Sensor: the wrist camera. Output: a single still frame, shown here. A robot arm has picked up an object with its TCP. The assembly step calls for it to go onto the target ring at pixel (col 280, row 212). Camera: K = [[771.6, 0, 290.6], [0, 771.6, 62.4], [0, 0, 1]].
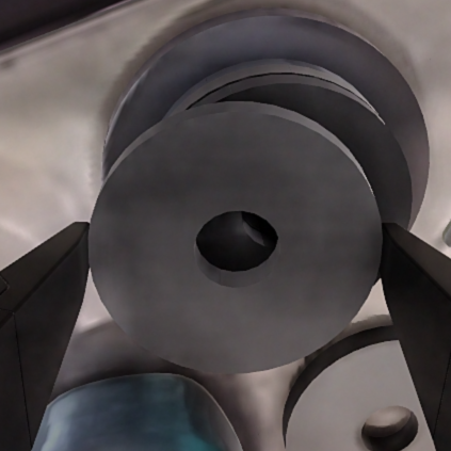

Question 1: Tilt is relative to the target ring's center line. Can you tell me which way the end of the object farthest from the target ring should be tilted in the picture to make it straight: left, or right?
Right

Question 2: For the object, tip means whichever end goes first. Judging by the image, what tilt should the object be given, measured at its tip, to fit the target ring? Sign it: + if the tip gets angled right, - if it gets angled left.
-5°

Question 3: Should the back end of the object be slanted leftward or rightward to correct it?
It should be slanted rightward.

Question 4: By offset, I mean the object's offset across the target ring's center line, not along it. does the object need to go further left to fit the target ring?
no

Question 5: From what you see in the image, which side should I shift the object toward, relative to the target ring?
The right
